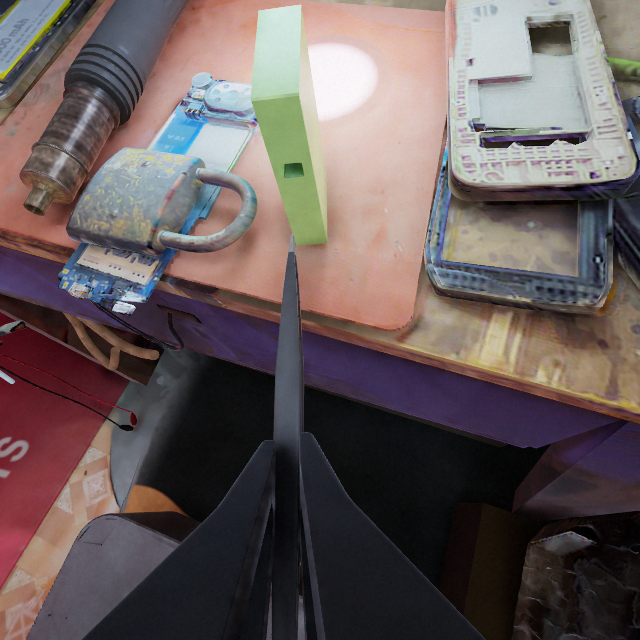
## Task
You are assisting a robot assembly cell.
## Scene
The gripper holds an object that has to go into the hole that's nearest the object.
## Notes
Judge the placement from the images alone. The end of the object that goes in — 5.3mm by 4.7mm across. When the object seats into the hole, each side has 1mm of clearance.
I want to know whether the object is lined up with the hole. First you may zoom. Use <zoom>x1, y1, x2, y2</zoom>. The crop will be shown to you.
<zoom>210, 110, 450, 350</zoom>
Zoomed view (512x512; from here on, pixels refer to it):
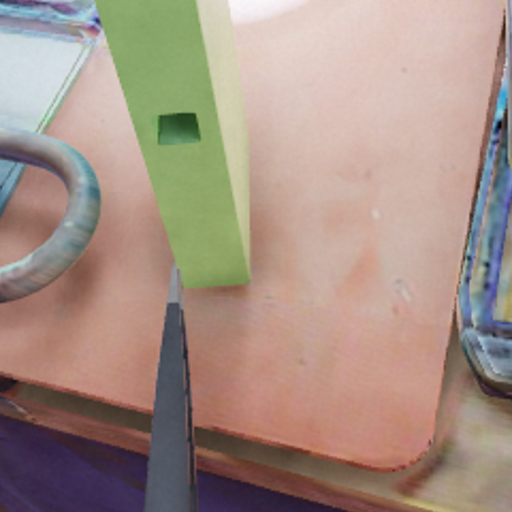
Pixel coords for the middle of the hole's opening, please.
(176, 129)
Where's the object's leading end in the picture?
(176, 266)
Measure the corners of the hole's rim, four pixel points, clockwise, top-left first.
(149, 116), (195, 111), (202, 142), (158, 146)
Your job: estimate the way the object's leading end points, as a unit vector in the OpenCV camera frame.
[0.00, -0.95, 0.33]
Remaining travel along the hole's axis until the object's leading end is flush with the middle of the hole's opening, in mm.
24.5 mm
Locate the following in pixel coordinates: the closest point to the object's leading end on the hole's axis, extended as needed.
(172, 256)
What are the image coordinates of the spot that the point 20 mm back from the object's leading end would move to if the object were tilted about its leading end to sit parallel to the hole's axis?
(173, 384)
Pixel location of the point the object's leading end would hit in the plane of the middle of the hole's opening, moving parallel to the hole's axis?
(179, 139)
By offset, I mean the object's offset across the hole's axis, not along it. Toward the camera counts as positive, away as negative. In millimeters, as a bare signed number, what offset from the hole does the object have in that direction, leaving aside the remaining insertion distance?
-2.2
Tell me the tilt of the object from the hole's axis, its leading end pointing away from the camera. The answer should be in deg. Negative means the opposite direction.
-5
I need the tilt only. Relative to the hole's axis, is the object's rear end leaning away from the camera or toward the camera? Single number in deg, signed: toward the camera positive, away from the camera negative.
-5
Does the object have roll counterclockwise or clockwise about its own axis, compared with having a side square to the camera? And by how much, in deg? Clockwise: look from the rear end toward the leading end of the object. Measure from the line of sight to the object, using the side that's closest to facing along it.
counterclockwise, 18 degrees
